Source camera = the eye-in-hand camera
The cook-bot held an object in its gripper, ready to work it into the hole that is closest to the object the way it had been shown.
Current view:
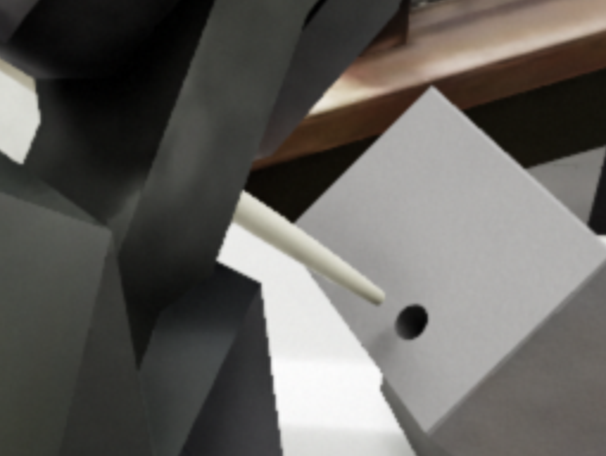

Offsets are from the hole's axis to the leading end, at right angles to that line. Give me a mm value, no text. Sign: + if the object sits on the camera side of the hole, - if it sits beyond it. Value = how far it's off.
-4
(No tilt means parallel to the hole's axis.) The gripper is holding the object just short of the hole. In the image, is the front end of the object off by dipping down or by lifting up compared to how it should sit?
up
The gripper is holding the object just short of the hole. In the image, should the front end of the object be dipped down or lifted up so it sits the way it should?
down
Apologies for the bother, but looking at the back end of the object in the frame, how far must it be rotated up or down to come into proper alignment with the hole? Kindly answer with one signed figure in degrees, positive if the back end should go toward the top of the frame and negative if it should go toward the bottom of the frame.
+3°
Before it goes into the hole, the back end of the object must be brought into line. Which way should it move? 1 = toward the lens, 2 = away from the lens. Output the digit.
2
